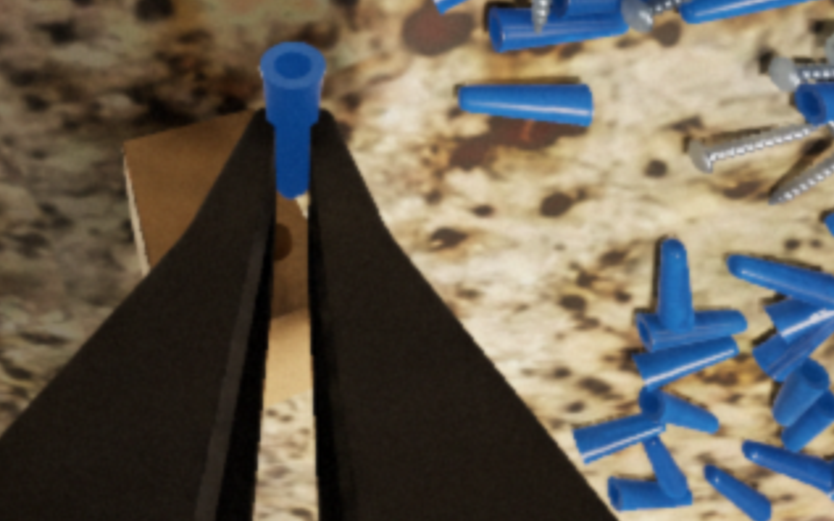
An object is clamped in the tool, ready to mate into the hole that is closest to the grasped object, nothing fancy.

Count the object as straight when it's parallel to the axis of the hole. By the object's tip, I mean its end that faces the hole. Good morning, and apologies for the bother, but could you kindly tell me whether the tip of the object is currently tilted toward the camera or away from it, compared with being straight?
Away
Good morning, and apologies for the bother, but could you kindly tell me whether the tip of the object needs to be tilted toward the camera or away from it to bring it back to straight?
Toward
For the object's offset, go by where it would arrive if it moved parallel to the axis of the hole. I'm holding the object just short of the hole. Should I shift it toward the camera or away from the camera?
I should shift it away from the camera.
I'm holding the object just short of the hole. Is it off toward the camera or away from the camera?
It's off toward the camera.
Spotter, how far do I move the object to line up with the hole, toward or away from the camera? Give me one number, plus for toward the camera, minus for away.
-6.8 mm
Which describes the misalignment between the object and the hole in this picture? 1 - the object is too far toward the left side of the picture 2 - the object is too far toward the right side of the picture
2
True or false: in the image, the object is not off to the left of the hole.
True
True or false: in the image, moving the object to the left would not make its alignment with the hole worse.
True
